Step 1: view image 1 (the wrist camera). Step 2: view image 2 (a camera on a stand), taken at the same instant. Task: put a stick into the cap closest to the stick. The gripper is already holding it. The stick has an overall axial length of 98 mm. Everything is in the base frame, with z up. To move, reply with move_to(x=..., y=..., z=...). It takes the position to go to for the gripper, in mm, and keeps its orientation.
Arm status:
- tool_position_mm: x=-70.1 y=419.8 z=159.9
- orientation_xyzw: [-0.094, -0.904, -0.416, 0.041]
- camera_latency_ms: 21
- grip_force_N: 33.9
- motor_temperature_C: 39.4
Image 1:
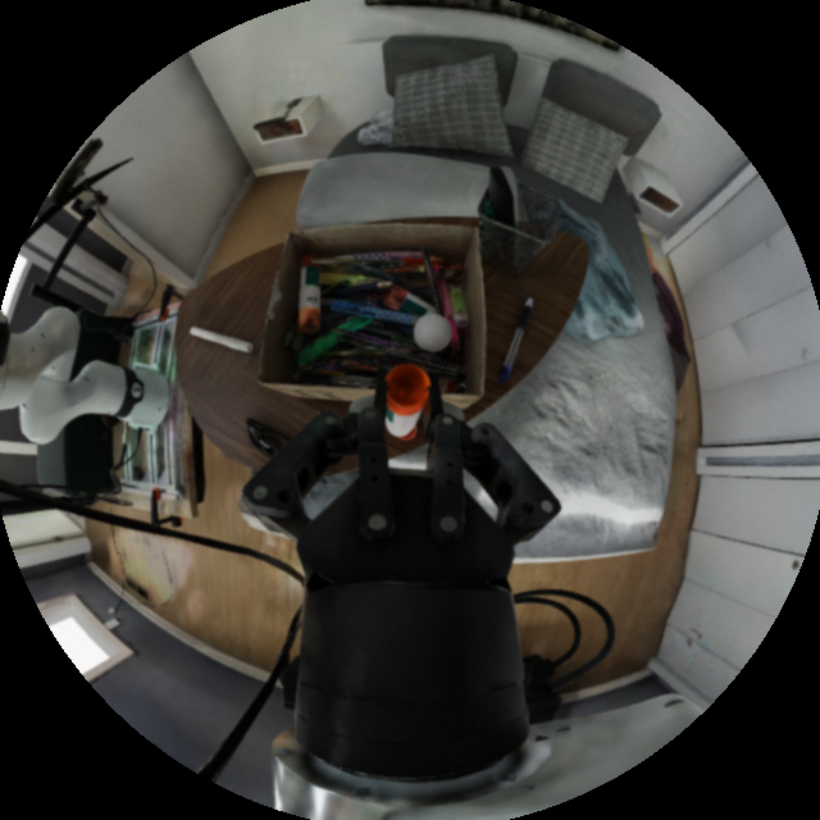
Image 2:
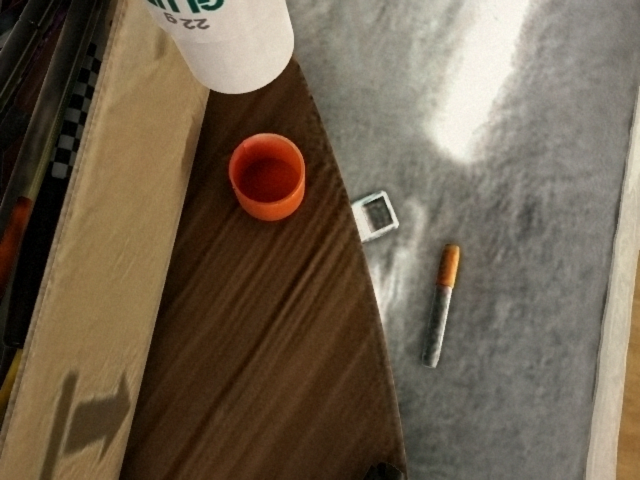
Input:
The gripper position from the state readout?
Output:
x=-70.1 y=419.8 z=159.9
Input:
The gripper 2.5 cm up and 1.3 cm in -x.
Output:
move_to(x=-83.1, y=419.8, z=184.9)
